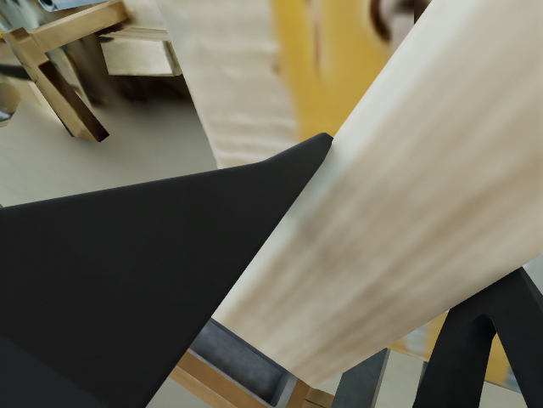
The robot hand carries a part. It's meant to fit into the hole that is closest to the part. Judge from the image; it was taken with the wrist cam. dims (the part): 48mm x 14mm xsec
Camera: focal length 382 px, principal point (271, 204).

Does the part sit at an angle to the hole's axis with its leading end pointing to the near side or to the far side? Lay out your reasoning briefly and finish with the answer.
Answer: Leading end at (268, 337)
50 mm back along its center line: (340, 270)
If it were straight, that would be at (335, 297)
The difference has a component of 19.8 px to the far side
At about 2.83 px/mm, that's 19.8 / 2.83 = 7.0 mm
Its rear end leans asin(7.0 / 50) = 8° that way, so its leading end points to the near side
So: near side
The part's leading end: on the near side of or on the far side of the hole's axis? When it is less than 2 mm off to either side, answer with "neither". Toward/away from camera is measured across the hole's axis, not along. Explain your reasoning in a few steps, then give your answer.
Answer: Leading end at (268, 337), hole at (236, 355)
Gap along the axis ≈ 36.5 mm
Pushed straight in, it lands at (238, 356)
Its miss has a component of 1.0 px to the far side
Scale that way ≈ 2.16 px/mm
Offset = 1.0 / 2.16 = 0.5 mm
So: neither
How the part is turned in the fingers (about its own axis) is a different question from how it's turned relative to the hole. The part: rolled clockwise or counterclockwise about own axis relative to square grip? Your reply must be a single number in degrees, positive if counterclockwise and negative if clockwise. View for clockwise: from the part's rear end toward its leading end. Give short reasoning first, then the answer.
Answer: Across its leading end, its midline runs from (215, 301) to (320, 374)
Square in the fingers, that would run from (215, 302) to (321, 373)
So it's rolled about 1° clockwise
So: -1
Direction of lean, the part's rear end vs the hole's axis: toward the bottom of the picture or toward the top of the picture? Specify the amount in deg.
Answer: up, 6°
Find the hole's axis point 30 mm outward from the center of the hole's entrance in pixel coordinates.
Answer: (260, 341)
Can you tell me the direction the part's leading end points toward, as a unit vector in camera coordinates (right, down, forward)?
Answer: [-0.42, 0.62, 0.66]
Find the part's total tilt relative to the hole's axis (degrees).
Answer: 10°
